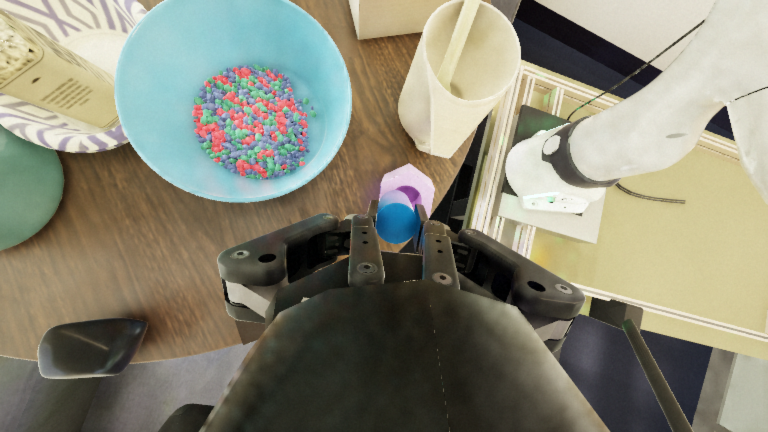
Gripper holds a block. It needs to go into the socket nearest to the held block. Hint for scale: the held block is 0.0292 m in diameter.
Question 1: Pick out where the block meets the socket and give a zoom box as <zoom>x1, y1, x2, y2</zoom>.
<zoom>340, 170, 440, 270</zoom>
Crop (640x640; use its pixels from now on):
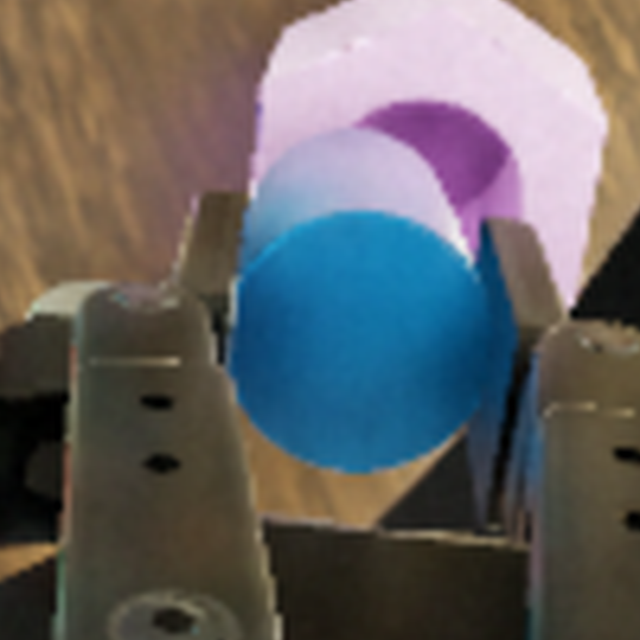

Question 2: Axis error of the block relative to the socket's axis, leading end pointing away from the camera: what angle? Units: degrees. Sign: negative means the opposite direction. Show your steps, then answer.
If it were straight, the block would be seen about 20° from end-on
It's seen about 12° from end-on
Its rear end leans 20 - 12 = 8° nearer to the camera, so its leading end points further from the camera
Answer: 8

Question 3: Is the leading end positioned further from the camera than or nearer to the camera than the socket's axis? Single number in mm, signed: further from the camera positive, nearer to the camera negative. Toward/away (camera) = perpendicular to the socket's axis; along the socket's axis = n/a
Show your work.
Leading end at (348, 226), socket at (420, 198)
Gap along the axis ≈ 3.1 mm
Pushed straight in, it lands at (349, 219)
Its miss has a component of 28.1 px further from the camera
Scale that way ≈ 6.46 px/mm
Offset = 28.1 / 6.46 = 4.3 mm
Answer: 4.3

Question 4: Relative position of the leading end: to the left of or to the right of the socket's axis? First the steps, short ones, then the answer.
Leading end at (348, 226), socket at (420, 198)
Gap along the axis ≈ 3.1 mm
Pushed straight in, it lands at (349, 219)
Its miss has a component of 68.3 px to the left
Scale that way ≈ 6.82 px/mm
Offset = 68.3 / 6.82 = 10.0 mm
Answer: left
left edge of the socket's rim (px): (319, 188)
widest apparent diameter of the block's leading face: 200 px
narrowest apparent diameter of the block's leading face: 194 px
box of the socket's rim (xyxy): [318, 99, 523, 293]
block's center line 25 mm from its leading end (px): (352, 267)
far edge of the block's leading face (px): (339, 322)
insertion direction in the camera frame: [0.10, -0.37, 0.92]
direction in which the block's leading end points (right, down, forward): [0.03, -0.26, 0.97]
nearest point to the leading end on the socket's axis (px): (420, 205)
